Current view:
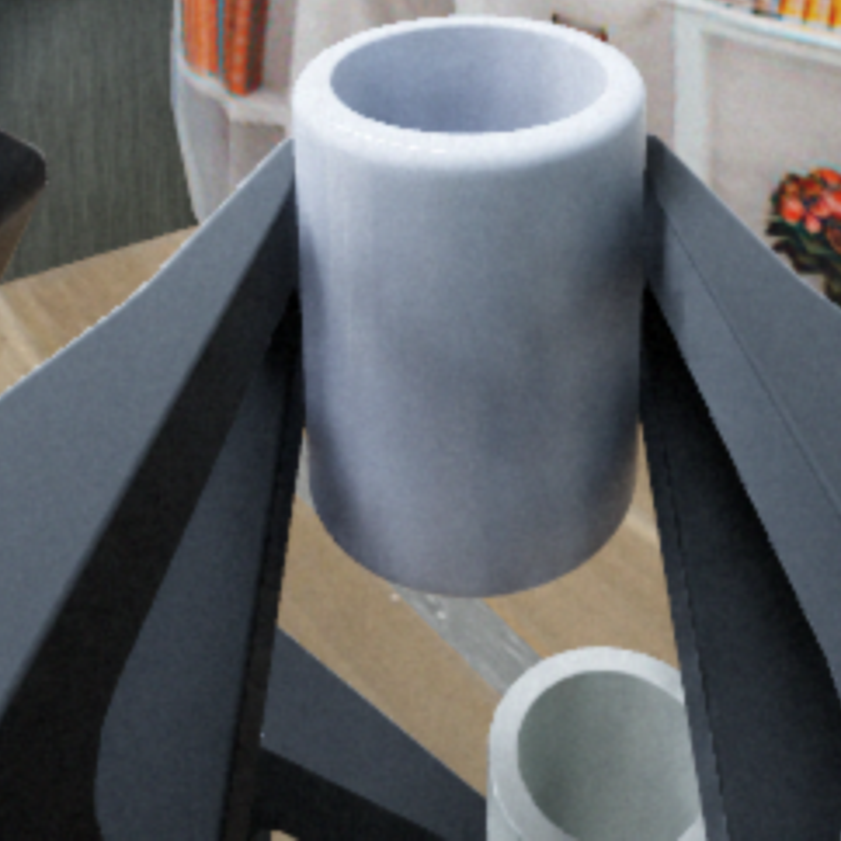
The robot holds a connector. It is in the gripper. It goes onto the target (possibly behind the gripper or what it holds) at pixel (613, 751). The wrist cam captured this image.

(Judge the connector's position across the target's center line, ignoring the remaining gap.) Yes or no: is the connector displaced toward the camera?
No
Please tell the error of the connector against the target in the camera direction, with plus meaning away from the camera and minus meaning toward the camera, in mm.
+1.3 mm
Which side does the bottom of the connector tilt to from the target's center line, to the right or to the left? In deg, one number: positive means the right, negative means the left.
0
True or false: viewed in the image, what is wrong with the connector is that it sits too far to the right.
False
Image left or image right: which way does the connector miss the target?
Image left
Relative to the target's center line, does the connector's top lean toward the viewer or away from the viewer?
toward
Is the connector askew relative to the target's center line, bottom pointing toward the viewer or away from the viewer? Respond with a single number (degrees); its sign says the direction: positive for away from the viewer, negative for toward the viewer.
6
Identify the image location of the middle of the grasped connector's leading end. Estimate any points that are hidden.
(473, 461)
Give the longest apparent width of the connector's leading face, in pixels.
329 px
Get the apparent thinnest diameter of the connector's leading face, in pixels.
249 px
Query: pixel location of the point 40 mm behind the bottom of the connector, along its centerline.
(469, 93)
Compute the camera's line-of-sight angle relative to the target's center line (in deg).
45°
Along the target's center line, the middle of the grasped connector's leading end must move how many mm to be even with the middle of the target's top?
29.9 mm
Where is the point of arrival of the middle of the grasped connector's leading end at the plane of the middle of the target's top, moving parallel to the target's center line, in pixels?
(475, 733)
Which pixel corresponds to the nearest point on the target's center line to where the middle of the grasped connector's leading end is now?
(614, 474)
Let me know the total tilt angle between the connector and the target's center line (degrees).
6°
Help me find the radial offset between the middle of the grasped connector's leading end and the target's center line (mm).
14.4 mm
